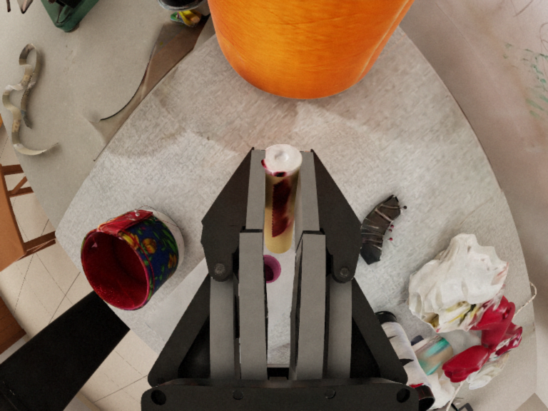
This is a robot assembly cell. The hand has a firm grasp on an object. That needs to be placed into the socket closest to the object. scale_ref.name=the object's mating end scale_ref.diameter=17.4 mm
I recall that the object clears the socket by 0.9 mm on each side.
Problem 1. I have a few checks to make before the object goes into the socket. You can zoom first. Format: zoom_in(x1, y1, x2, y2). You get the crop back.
zoom_in(220, 150, 370, 300)
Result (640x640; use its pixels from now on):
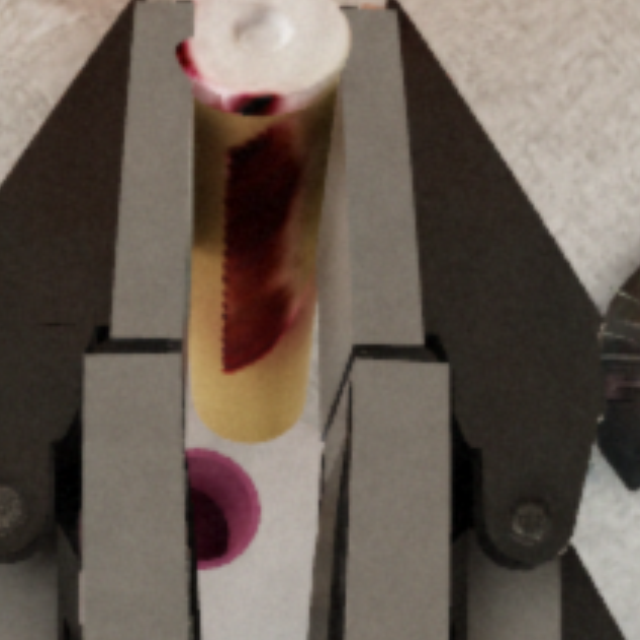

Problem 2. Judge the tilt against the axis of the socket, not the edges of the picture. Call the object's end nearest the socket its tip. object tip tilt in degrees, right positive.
13

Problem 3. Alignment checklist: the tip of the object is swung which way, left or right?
right

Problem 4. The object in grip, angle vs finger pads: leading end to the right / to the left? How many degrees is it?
Right, 2 degrees

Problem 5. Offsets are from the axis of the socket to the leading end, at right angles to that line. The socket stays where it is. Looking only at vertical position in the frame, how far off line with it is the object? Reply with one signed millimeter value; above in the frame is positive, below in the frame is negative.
+8 mm

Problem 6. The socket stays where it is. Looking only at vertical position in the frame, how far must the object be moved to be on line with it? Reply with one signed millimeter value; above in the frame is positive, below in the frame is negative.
-8 mm

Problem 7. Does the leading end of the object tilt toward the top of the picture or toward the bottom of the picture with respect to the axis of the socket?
Down

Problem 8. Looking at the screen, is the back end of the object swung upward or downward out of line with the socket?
upward

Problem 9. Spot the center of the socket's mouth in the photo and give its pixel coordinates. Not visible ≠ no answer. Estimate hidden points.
x=199, y=508

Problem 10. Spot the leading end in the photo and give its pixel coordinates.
x=249, y=393

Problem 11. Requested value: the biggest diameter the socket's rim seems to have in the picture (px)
107 px

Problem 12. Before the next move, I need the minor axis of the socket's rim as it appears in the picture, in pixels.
102 px

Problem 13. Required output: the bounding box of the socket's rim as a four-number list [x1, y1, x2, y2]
[146, 456, 252, 561]

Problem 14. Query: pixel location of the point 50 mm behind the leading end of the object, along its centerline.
x=256, y=171

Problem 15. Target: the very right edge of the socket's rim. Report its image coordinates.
x=252, y=511

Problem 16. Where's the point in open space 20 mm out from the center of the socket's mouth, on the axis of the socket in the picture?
x=224, y=474

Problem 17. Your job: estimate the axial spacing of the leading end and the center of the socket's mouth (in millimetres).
35 mm

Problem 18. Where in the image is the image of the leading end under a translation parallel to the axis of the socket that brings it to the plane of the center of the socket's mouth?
x=201, y=465

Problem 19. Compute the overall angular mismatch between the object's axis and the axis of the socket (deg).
15 degrees
